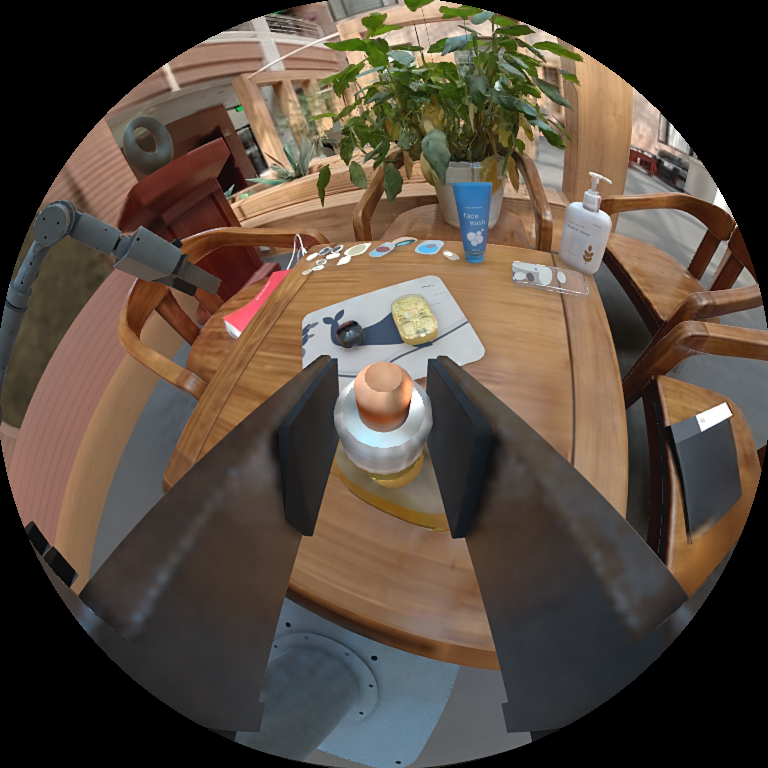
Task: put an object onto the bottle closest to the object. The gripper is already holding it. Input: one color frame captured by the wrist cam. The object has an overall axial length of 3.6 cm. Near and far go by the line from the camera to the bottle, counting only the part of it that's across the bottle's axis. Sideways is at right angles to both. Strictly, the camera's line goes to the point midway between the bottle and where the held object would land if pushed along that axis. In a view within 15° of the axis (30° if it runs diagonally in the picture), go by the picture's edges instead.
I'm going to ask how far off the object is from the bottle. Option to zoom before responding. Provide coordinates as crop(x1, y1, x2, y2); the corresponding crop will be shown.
crop(310, 340, 490, 520)
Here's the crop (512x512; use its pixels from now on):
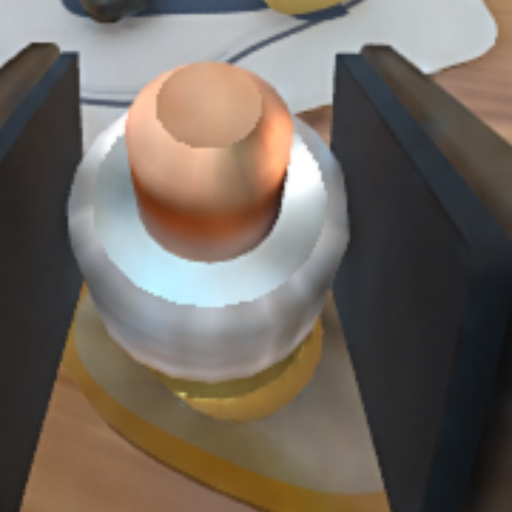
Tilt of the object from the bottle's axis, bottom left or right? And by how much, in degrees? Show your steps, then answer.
Bottom at (209, 265)
30 mm back along its center line: (208, 141)
If it were straight, that would be at (140, 148)
The difference has a component of 62.0 px right
At about 10.62 px/mm, that's 62.0 / 10.62 = 5.8 mm
Its back end leans asin(5.8 / 30) = 11° that way, so its bottom points left
Final answer: Left, 11°
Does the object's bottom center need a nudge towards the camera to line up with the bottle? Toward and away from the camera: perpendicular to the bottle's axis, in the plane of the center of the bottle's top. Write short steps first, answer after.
Bottom at (209, 265), bottle at (219, 308)
Gap along the axis ≈ 5.9 mm
Pushed straight on, it lands at (218, 281)
Its miss has a component of 23.2 px away from the camera
Scale that way ≈ 6.83 px/mm
Offset = 23.2 / 6.83 = 3.4 mm
Final answer: Yes
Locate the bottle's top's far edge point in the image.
(175, 237)
